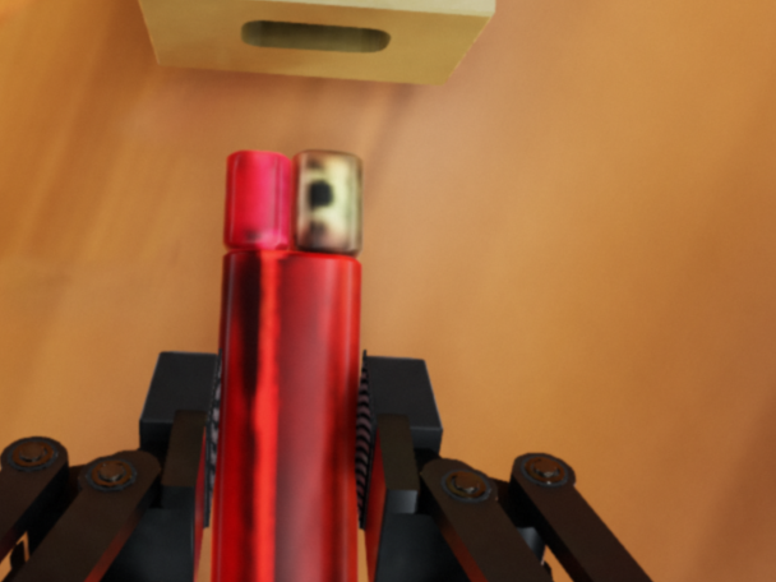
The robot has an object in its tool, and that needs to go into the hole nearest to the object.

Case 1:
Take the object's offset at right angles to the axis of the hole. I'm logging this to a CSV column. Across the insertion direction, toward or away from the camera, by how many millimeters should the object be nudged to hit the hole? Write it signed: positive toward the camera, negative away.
2

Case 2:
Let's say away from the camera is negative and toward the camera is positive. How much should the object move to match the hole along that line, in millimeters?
+2 mm

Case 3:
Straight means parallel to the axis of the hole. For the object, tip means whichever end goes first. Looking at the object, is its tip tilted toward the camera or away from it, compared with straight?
away

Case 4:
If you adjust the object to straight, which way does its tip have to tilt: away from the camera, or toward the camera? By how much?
Toward the camera, 4 degrees

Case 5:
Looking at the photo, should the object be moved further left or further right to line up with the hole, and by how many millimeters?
Further right, 2 mm
